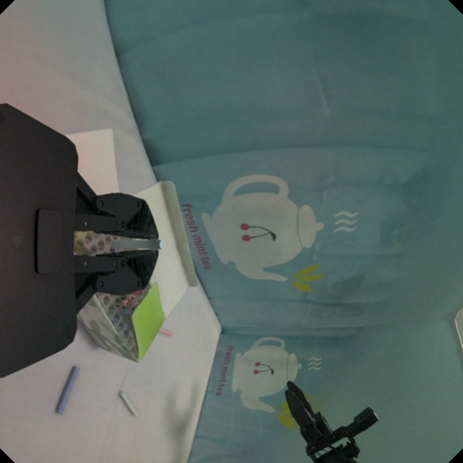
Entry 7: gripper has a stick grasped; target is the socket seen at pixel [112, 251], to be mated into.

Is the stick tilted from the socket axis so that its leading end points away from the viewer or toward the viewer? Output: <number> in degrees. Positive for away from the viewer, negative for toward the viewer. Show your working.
If it were straight, the stick would be seen about 44° from end-on
It's seen about 39° from end-on
Its rear end leans 44 - 39 = 5° toward the viewer, so its leading end points away from the viewer
=> 5
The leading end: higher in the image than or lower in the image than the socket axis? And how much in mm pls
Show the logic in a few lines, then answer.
Leading end at (113, 244), socket at (112, 251)
Gap along the axis ≈ 2.4 mm
Pushed straight in, it lands at (112, 243)
Its miss has a component of 7.9 px toward the top of the picture
Scale that way ≈ 0.91 px/mm
Offset = 7.9 / 0.91 = 8.7 mm
=> higher, 8.7 mm
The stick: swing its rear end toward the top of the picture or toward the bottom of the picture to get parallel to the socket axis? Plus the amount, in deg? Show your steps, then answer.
Leading end at (113, 244)
50 mm back along its center line: (146, 244)
If it were straight, that would be at (148, 244)
The difference has a component of 0.0 px toward the bottom of the picture
At about 1.04 px/mm, that's 0.0 / 1.04 = 0.0 mm
Its rear end leans asin(0.0 / 50) = 0° that way
=> 0 degrees
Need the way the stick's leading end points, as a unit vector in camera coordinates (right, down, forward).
[-0.94, 0.03, 0.34]
